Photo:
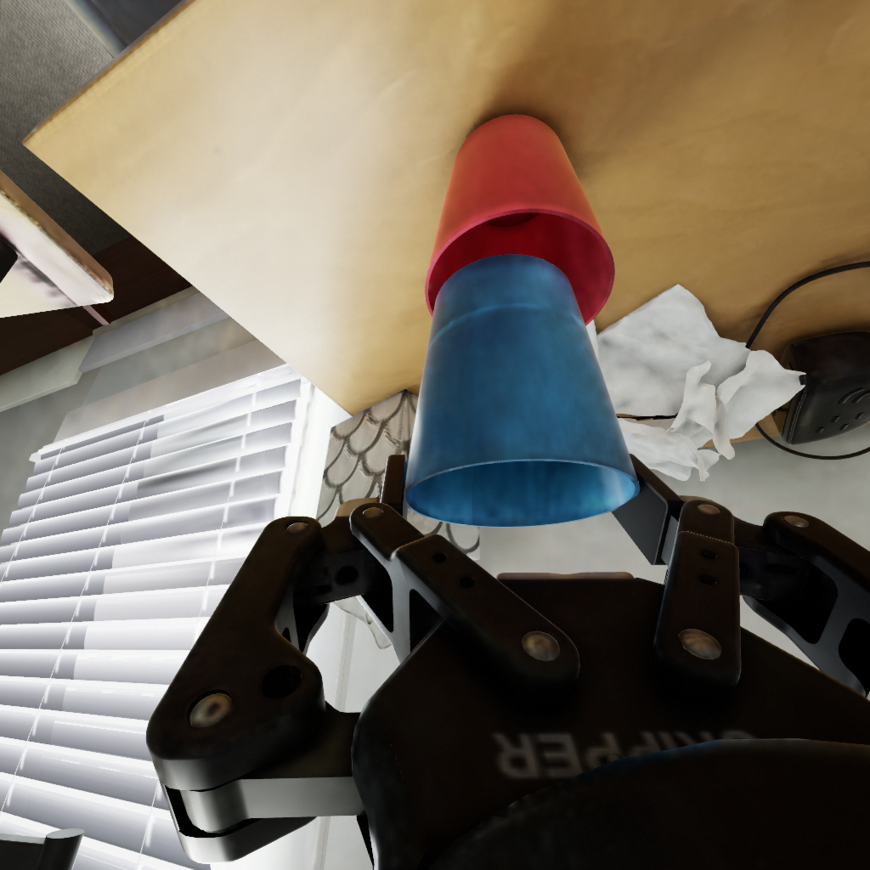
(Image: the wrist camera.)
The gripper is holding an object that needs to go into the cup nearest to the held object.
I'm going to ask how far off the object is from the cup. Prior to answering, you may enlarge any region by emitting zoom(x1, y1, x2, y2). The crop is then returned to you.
zoom(300, 120, 790, 610)
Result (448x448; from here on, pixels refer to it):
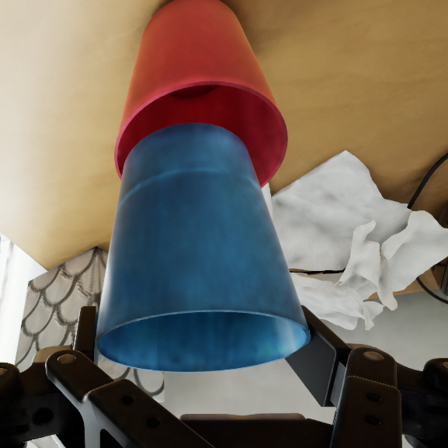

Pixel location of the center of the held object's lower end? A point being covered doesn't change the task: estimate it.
[185, 171]

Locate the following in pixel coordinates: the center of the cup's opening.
[198, 159]

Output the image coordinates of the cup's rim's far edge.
[200, 211]

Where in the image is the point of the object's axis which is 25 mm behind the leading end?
[188, 216]

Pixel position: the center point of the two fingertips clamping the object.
[186, 317]

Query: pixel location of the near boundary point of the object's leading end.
[180, 122]

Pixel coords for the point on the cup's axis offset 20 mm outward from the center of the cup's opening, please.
[200, 192]

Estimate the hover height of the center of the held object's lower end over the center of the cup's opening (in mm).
5

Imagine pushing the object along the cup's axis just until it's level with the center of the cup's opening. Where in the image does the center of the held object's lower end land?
[184, 163]

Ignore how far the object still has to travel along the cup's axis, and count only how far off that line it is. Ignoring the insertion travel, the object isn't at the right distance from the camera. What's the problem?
It's too far from the camera.

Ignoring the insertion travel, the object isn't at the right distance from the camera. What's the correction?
Bring it closer to the camera.

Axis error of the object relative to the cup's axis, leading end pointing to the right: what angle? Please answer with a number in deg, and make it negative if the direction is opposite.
-1

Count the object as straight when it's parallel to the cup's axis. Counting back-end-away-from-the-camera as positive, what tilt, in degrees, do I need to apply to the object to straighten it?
-4 degrees

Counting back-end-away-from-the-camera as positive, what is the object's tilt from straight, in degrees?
4 degrees
